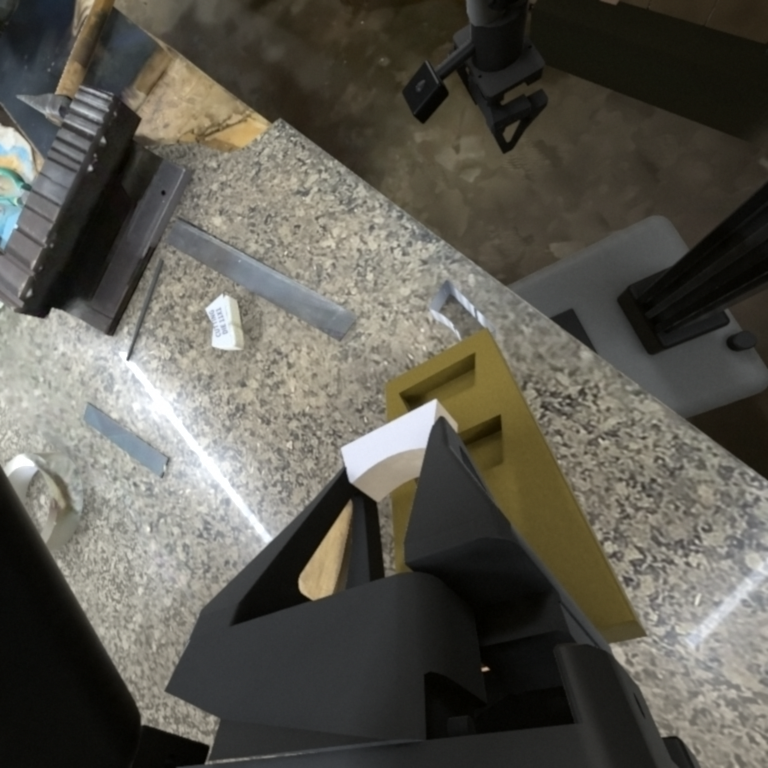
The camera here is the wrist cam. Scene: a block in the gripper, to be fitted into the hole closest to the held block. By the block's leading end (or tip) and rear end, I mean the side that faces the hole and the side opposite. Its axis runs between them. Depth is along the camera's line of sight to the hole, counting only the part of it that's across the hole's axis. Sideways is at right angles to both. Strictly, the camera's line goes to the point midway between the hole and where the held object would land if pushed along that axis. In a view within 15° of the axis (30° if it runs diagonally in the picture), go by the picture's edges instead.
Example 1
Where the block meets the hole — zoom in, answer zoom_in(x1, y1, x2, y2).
zoom_in(320, 340, 580, 600)
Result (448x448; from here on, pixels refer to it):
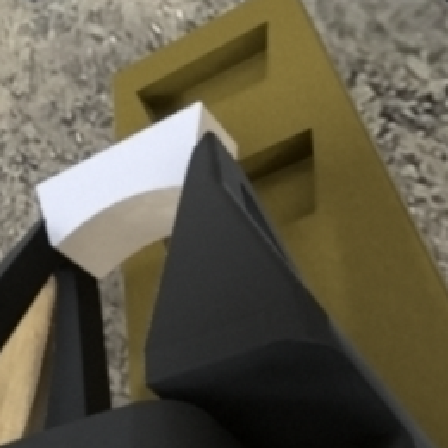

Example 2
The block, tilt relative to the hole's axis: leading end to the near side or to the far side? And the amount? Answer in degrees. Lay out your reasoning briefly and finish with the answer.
If it were straight, the block would be seen about 45° from end-on
It's seen about 45° from end-on
Its rear end leans 45 - 45 = 0°
Final answer: 0°

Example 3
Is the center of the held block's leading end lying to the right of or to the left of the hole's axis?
left

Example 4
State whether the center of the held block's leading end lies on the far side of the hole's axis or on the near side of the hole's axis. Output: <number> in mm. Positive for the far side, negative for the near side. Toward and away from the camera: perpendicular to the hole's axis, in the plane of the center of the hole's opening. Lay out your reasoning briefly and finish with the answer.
Leading end at [157, 217], hole at [233, 202]
Gap along the axis ≈ 19.2 mm
Pushed straight in, it lands at [196, 252]
Its miss has a component of 9.2 px to the near side
Scale that way ≈ 3.0 px/mm
Offset = 9.2 / 3.0 = 3.1 mm
Final answer: -3.1

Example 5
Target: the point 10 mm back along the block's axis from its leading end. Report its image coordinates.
[135, 196]

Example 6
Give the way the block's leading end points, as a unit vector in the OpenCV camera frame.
[0.58, 0.61, 0.54]

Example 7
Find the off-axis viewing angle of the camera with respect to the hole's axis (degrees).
41°

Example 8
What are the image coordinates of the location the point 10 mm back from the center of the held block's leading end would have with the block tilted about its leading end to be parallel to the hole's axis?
[135, 196]

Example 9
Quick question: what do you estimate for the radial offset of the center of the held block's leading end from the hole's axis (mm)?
16.6 mm

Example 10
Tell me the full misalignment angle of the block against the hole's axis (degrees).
1°
